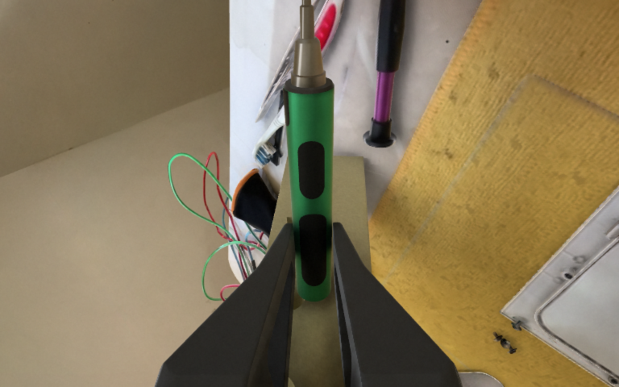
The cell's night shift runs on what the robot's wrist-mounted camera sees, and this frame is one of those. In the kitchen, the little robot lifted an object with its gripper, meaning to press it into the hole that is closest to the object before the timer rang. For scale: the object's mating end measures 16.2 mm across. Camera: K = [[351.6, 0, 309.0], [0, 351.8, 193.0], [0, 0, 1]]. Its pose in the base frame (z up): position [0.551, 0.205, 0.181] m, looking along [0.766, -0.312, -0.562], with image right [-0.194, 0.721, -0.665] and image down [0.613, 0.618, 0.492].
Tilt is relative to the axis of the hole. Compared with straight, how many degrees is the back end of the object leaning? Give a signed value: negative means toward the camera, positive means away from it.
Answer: +5.3°
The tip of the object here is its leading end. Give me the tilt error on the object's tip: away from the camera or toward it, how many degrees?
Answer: Toward the camera, 5.3°
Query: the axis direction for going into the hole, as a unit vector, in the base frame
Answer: [0.96, 0.29, 0.00]
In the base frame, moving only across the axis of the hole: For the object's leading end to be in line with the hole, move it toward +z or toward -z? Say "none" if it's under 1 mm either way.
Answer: +z
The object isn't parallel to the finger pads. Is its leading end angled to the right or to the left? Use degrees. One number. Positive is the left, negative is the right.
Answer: 1.3
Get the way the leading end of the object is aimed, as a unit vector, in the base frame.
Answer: [0.93, 0.35, 0.07]
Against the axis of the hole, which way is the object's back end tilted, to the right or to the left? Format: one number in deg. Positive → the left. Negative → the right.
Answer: -0.4
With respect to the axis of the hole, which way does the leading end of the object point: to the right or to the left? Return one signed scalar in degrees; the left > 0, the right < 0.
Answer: 0.4
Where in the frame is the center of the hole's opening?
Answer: (286, 293)
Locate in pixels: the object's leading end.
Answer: (314, 288)
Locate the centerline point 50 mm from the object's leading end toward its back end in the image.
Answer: (311, 202)
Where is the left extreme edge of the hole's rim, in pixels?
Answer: (266, 295)
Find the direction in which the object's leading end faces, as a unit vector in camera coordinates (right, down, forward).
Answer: [0.02, 0.82, 0.57]
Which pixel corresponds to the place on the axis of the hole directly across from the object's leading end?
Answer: (286, 289)
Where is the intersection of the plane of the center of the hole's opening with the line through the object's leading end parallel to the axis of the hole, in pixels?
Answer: (314, 292)
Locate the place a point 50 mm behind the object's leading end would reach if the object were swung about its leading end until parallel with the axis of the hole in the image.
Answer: (311, 209)
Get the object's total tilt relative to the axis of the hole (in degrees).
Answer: 5.3°
